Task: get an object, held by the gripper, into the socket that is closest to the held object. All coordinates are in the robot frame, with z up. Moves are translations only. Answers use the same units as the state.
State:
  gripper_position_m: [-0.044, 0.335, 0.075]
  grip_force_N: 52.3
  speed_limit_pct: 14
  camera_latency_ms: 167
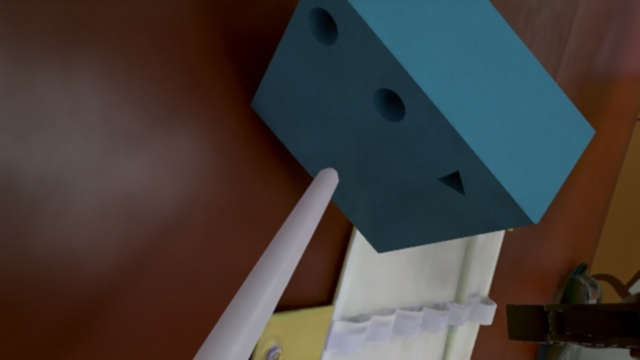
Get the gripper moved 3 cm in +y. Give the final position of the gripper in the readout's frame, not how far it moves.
[-0.044, 0.365, 0.075]
